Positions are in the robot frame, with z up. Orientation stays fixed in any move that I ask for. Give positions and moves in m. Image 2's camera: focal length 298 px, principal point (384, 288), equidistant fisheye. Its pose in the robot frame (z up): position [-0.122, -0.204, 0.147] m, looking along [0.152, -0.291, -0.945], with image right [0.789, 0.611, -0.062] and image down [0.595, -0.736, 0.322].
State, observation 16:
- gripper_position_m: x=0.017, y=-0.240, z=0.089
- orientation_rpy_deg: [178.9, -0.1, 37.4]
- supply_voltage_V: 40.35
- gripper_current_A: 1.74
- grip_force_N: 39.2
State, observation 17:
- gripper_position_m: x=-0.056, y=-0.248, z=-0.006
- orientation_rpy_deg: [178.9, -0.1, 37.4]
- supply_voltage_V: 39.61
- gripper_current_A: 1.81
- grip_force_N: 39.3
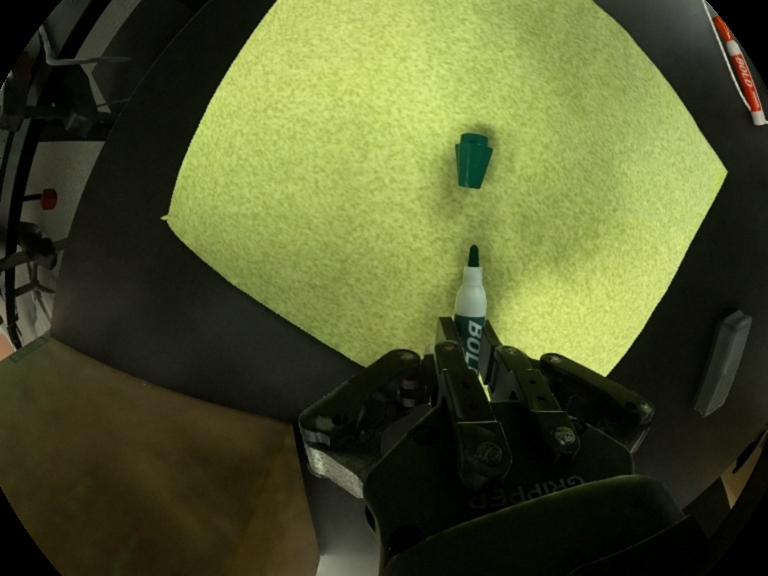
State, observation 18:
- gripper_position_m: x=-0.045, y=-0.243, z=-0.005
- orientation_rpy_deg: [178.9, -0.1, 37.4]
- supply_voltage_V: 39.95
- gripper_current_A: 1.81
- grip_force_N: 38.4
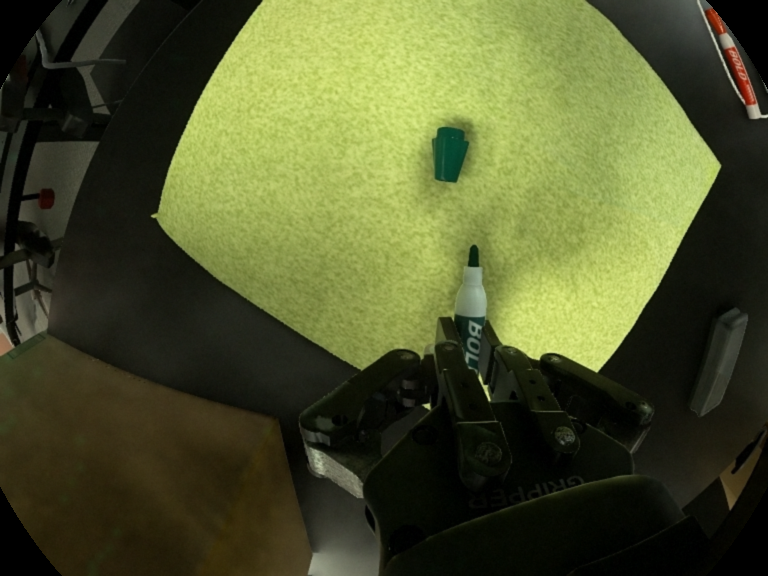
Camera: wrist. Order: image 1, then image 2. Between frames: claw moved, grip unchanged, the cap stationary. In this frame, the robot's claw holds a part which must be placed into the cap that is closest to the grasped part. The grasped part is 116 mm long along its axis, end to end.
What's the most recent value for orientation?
[178.9, -0.1, 37.4]
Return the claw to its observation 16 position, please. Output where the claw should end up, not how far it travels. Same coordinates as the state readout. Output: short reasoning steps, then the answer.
Now at x=-0.045, y=-0.243, z=-0.005
Move by x=0.062, y=0.003, z=0.094
x: -0.045 + 0.062 = 0.017
y: -0.243 + 0.003 = -0.240
z: -0.005 + 0.094 = 0.089
Answer: x=0.017, y=-0.240, z=0.089
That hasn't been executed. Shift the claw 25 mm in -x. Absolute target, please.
x=-0.070, y=-0.243, z=-0.005
